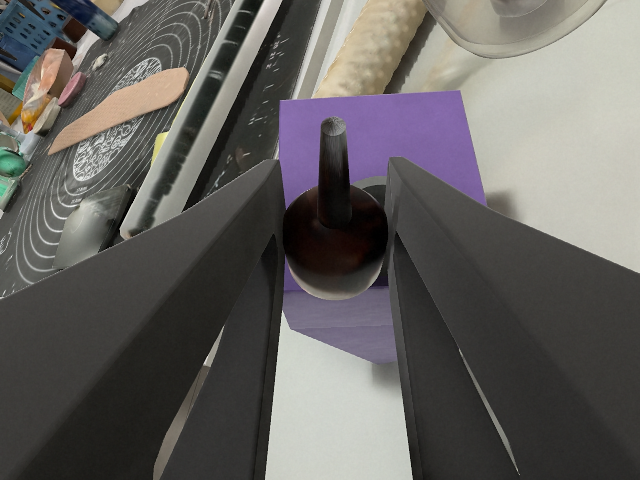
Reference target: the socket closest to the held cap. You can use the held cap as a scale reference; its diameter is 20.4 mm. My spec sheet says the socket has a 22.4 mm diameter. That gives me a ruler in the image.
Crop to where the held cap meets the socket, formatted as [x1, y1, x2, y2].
[150, 30, 530, 410]
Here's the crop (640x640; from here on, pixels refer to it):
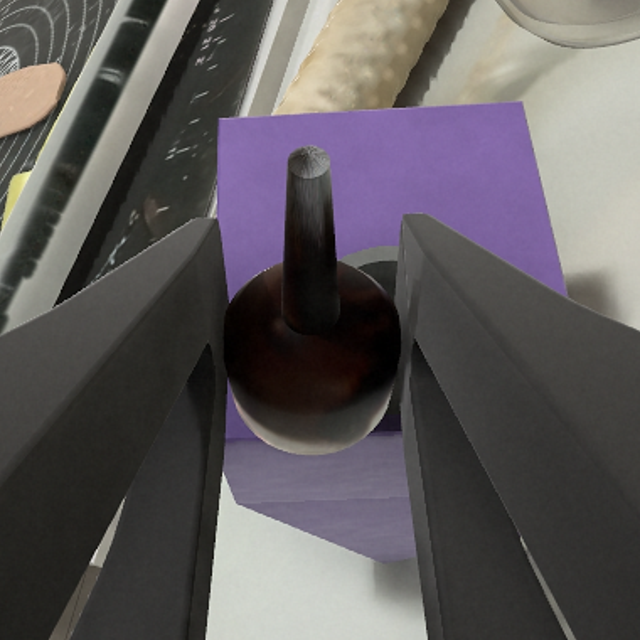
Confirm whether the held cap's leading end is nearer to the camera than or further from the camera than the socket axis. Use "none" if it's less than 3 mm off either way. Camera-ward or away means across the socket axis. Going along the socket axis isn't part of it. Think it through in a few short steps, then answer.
Leading end at (311, 383), socket at (394, 325)
Gap along the axis ≈ 6.3 mm
Pushed straight in, it lands at (312, 402)
Its miss has a component of 83.1 px nearer to the camera
Scale that way ≈ 6.41 px/mm
Offset = 83.1 / 6.41 = 13.0 mm
Final answer: nearer
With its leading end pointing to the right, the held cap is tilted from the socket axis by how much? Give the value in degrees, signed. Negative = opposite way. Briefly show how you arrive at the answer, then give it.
Leading end at (311, 383)
30 mm back along its center line: (309, 251)
If it were straight, that would be at (304, 248)
The difference has a component of 4.8 px to the right
At about 10.76 px/mm, that's 4.8 / 10.76 = 0.4 mm
Its back end leans asin(0.4 / 30) = 1° that way, so its leading end points to the left
Final answer: -1
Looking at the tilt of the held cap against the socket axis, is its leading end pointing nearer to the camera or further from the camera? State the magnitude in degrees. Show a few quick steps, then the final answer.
Leading end at (311, 383)
30 mm back along its center line: (309, 251)
If it were straight, that would be at (304, 248)
The difference has a component of 2.6 px nearer to the camera
At about 8.95 px/mm, that's 2.6 / 8.95 = 0.3 mm
Its back end leans asin(0.3 / 30) = 1° that way, so its leading end points further from the camera
Final answer: further, 1 deg
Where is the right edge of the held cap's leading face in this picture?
(391, 389)
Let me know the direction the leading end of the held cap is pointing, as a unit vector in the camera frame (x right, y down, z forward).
[0.04, 0.45, 0.89]
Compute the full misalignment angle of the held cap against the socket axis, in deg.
1 deg
